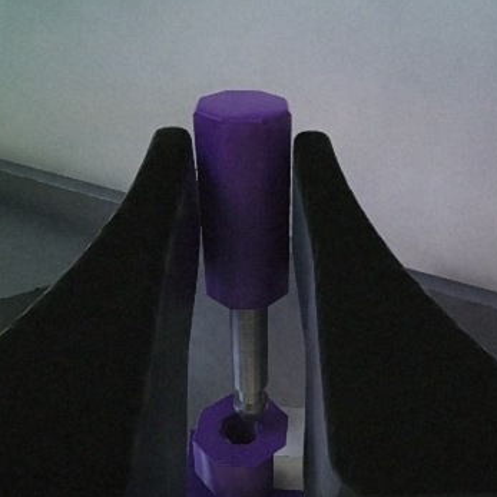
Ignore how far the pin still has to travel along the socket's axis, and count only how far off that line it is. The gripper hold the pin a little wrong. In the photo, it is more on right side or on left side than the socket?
Right side

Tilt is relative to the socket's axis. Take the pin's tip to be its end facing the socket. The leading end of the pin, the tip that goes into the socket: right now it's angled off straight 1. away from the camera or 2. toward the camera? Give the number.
1
